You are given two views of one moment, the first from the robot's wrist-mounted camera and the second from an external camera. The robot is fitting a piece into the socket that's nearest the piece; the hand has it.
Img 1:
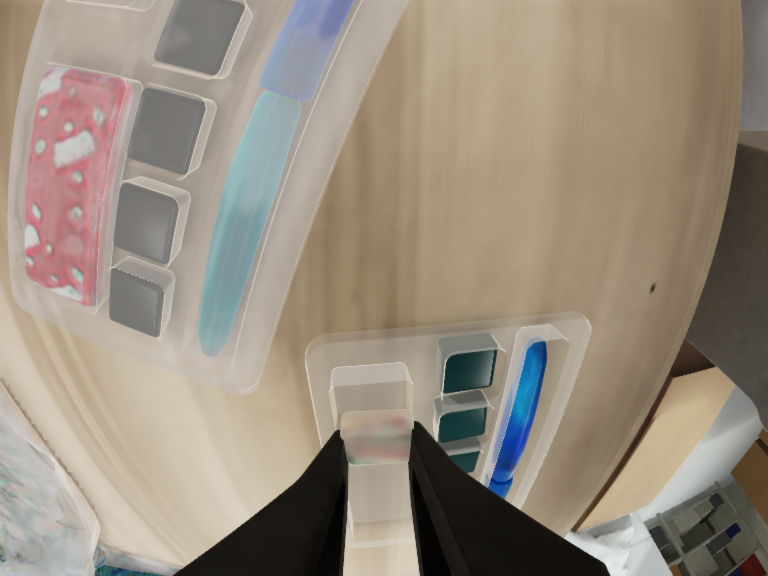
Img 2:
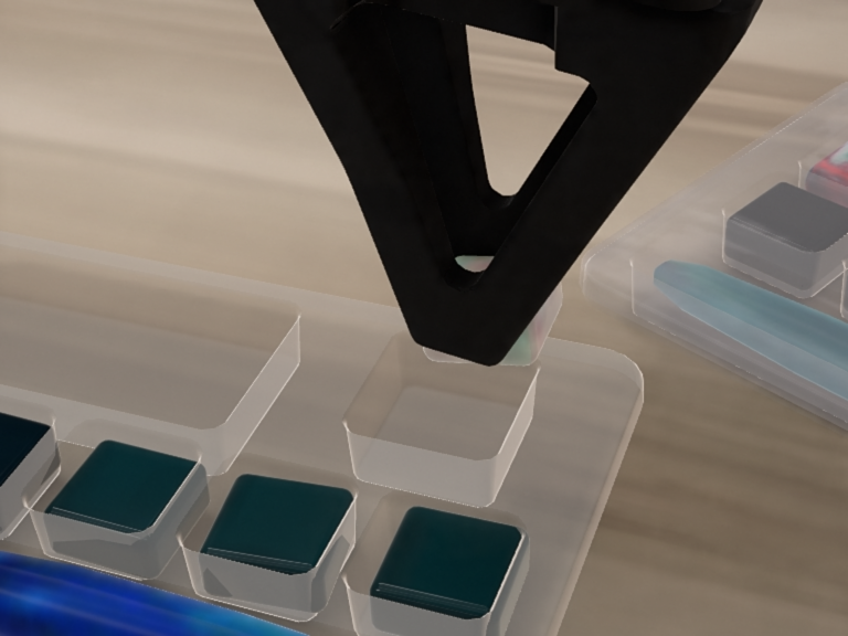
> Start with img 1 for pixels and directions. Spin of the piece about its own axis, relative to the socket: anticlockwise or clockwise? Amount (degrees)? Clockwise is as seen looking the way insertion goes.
anticlockwise, 3°
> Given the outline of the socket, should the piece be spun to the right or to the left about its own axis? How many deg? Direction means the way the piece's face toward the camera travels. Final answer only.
right, 3°
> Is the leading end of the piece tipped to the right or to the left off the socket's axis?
right
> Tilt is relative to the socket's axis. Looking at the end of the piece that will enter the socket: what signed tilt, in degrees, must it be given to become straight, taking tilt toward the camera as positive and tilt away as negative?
-8°
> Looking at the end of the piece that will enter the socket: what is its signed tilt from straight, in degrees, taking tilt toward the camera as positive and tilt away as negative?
8°
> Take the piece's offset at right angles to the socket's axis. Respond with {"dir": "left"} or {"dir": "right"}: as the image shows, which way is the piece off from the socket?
{"dir": "right"}
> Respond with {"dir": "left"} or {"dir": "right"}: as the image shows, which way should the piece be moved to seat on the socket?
{"dir": "left"}
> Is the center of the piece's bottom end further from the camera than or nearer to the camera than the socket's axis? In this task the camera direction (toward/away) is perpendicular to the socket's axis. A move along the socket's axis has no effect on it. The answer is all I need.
nearer
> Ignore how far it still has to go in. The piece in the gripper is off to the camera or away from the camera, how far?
To the camera, 10 mm.
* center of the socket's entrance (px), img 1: (372, 412)
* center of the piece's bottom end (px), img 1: (378, 424)
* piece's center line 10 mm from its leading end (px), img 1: (378, 452)
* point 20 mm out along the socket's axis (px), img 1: (378, 456)
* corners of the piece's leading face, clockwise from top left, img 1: (341, 408), (411, 405), (411, 438), (348, 441)
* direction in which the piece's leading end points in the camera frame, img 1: [-0.03, -0.58, 0.81]
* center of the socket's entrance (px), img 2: (443, 391)
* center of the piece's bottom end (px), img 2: (495, 335)
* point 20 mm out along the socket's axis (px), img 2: (441, 296)
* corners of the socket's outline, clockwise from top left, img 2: (399, 327), (544, 356), (492, 463), (337, 428)
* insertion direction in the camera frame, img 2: [0.03, 0.80, 0.60]
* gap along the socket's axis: 0.015 m
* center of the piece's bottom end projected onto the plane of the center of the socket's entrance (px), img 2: (495, 405)
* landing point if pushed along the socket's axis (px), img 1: (373, 393)
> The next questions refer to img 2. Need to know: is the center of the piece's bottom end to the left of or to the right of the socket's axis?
right
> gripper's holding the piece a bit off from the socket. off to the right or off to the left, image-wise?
to the right
